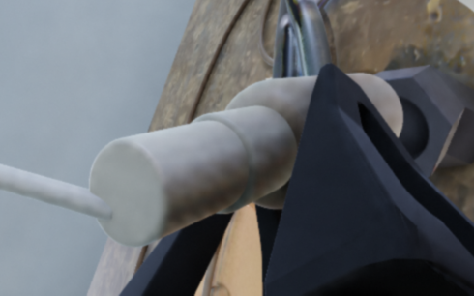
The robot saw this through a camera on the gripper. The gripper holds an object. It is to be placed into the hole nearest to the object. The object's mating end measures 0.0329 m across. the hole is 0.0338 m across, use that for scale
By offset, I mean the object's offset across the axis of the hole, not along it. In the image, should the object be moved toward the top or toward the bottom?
Bottom
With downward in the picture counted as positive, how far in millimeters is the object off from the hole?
-17.3 mm
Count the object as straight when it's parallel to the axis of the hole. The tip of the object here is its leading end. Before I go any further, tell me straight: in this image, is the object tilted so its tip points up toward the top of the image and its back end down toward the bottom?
No
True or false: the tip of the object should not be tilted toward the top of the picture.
False
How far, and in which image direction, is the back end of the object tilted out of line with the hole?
2° to the right
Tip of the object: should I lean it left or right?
Right.
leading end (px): (362, 114)
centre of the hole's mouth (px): (392, 129)
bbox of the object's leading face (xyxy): [324, 73, 403, 156]
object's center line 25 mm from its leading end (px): (338, 122)
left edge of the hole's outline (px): (358, 123)
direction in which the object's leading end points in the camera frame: [0.45, 0.00, 0.89]
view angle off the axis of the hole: 25°
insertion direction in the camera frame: [0.49, -0.15, 0.86]
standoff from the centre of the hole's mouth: 38.8 mm
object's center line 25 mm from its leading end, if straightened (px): (335, 133)
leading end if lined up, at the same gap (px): (362, 156)
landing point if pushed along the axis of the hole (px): (393, 93)
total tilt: 9°
